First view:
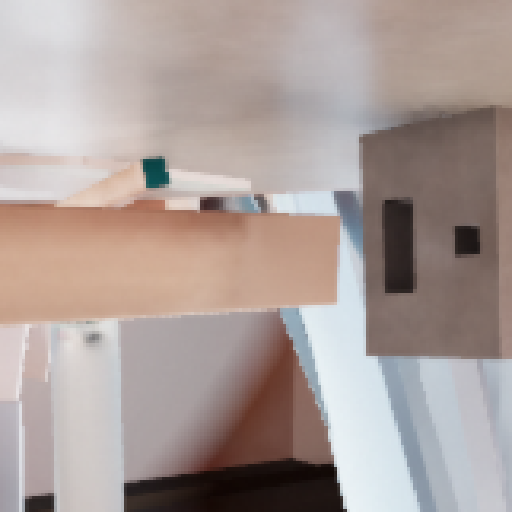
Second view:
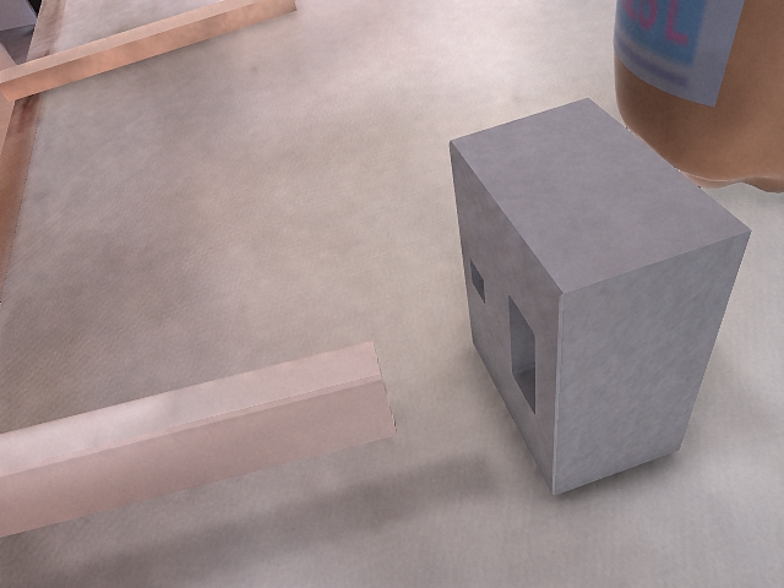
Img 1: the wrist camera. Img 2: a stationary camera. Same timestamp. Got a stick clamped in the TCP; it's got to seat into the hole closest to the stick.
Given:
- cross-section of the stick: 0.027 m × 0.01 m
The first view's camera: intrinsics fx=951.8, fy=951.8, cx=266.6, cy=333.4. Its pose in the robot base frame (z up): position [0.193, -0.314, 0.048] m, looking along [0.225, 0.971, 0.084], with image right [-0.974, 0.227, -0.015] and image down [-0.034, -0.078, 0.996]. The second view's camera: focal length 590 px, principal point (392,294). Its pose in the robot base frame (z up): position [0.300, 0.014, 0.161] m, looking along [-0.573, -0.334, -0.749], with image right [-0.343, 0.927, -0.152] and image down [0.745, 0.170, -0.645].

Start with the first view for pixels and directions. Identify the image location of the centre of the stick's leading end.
(326,259)
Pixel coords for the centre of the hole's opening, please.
(398,246)
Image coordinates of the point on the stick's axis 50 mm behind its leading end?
(201,261)
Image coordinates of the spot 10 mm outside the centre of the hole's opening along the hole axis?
(377,245)
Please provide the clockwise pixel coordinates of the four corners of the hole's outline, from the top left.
(382,201), (412,196), (415,292), (384,293)
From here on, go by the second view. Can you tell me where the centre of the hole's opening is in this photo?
(522,357)
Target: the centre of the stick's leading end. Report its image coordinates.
(385,390)
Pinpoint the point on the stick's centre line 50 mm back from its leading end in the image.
(164,446)
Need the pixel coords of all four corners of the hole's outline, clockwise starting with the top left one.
(508,292), (535,334), (535,416), (512,374)
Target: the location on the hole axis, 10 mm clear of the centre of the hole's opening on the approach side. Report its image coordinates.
(482,370)
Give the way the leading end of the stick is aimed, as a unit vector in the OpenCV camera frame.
[0.97, -0.24, 0.03]
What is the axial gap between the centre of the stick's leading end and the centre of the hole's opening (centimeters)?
3.25 cm
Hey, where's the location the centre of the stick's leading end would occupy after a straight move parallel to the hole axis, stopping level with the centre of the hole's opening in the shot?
(521,343)
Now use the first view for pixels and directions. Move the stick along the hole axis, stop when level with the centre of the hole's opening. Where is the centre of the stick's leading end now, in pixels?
(399,260)
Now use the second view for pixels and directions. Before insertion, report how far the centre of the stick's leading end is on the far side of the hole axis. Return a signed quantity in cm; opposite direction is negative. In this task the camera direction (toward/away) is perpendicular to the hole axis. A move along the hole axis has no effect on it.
-0.37
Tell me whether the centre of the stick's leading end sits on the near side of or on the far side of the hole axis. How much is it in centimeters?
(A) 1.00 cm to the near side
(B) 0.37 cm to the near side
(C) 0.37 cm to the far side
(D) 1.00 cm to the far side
B
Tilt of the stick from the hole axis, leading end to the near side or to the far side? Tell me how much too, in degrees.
Near side, 2 degrees
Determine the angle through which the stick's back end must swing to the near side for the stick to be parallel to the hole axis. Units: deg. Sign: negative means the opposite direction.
+2
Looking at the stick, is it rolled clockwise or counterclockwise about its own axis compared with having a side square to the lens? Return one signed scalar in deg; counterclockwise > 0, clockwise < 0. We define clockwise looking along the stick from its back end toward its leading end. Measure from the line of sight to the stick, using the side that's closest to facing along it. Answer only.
+30
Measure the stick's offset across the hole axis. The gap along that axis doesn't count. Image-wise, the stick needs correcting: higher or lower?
Lower
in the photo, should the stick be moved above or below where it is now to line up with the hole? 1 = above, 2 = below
2
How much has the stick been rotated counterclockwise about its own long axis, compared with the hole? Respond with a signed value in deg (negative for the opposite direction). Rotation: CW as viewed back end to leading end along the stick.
-7
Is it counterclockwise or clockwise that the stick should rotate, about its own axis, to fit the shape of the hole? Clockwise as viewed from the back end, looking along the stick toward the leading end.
Counterclockwise
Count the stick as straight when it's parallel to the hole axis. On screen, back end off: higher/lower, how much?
Higher, 5°
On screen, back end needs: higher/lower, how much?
Lower, 5°
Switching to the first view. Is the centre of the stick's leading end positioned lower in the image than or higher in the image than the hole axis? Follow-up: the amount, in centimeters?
Lower, 0.46 cm
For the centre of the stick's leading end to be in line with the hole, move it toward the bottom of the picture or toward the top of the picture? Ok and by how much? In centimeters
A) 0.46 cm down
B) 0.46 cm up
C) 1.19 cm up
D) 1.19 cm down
B
